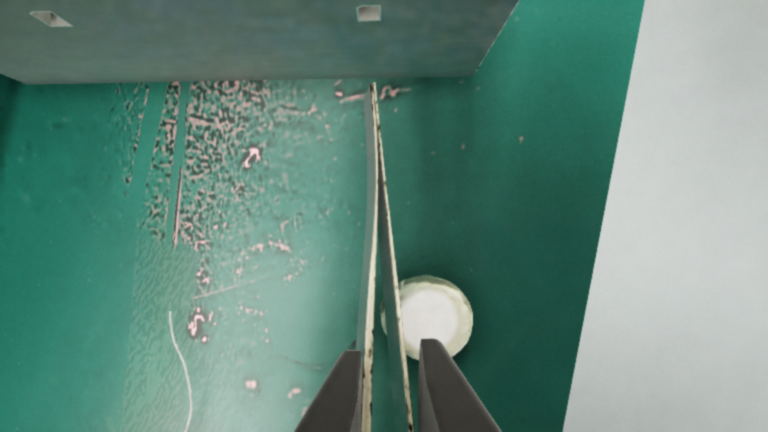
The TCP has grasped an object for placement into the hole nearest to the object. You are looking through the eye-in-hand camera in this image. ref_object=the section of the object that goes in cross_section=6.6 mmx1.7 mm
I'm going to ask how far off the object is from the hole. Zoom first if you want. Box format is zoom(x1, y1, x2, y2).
zoom(220, 0, 500, 280)
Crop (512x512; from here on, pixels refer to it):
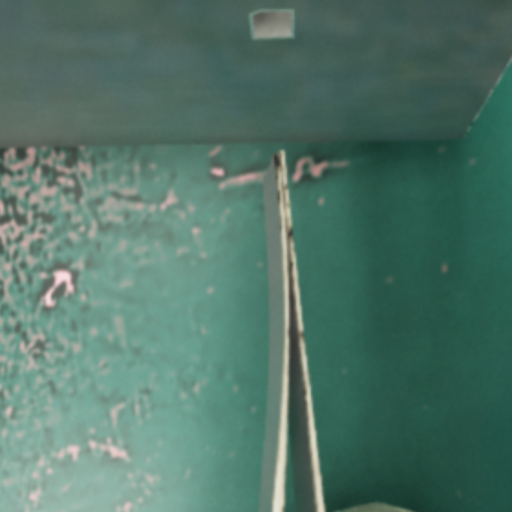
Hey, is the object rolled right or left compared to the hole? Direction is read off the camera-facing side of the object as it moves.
right
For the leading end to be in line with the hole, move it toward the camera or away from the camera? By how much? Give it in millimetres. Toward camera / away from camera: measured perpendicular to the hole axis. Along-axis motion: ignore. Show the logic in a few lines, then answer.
Leading end at (273, 164), hole at (272, 24)
Gap along the axis ≈ 16.6 mm
Pushed straight in, it lands at (270, 20)
Its miss has a component of 4.5 px toward the camera
Scale that way ≈ 2.76 px/mm
Offset = 4.5 / 2.76 = 1.6 mm
Answer: 1.6 mm away
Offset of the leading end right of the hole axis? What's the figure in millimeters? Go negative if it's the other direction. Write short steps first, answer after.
Leading end at (273, 164), hole at (272, 24)
Gap along the axis ≈ 16.6 mm
Pushed straight in, it lands at (270, 20)
Its miss has a component of 1.4 px left
Scale that way ≈ 8.68 px/mm
Offset = 1.4 / 8.68 = 0.2 mm
Answer: -0.2
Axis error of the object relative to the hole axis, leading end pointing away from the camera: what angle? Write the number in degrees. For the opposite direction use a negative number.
22
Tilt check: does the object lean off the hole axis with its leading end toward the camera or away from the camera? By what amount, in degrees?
22 deg away
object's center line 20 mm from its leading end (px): (278, 320)
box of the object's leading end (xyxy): [262, 148, 285, 179]
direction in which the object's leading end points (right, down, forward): [-0.04, -0.92, 0.40]
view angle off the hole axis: 72 deg
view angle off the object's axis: 56 deg
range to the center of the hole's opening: 15.1 cm
